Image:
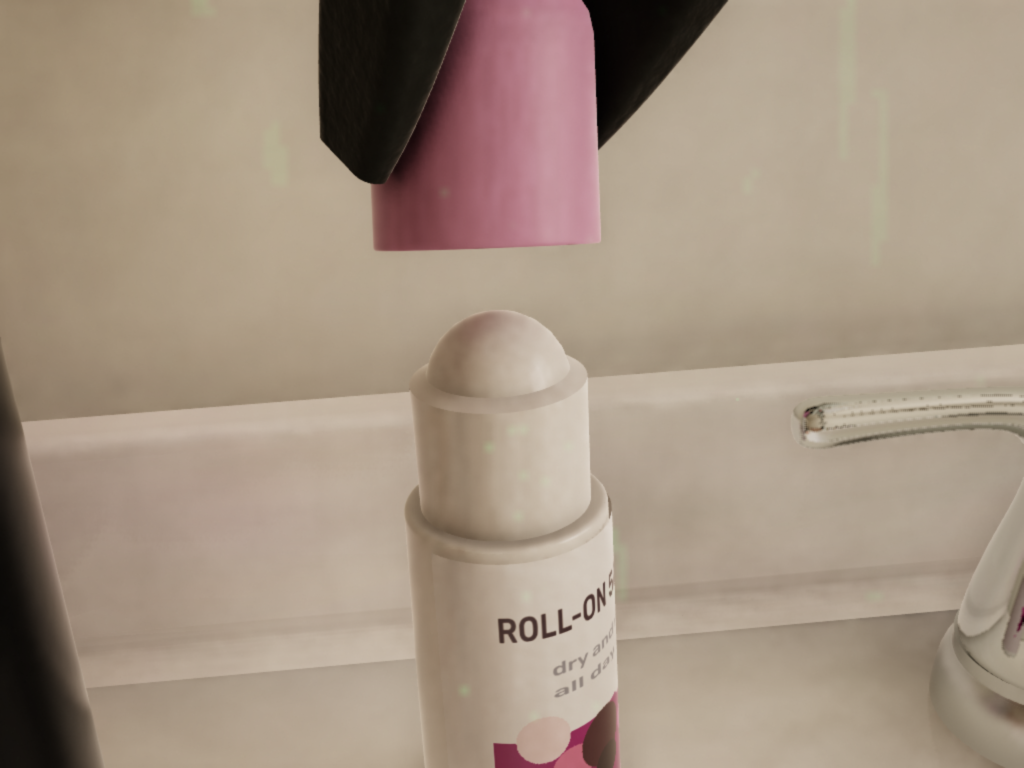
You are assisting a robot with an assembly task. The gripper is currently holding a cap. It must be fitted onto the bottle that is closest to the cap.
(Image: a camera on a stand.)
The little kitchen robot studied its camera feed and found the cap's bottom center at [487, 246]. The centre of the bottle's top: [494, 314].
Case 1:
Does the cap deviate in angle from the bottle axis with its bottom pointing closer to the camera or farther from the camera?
closer
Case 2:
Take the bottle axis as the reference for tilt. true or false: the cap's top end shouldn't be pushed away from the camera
true
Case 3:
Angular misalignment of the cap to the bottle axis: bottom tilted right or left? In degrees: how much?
1° left
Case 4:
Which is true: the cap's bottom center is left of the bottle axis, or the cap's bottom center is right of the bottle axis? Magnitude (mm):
0.4 mm left
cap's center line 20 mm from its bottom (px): [482, 120]
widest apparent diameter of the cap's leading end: 227 px
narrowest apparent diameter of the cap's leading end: 5 px
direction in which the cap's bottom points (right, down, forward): [0.04, 0.99, 0.14]
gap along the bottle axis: 11.7 mm
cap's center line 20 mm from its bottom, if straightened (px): [479, 121]
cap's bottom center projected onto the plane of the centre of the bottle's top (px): [491, 315]
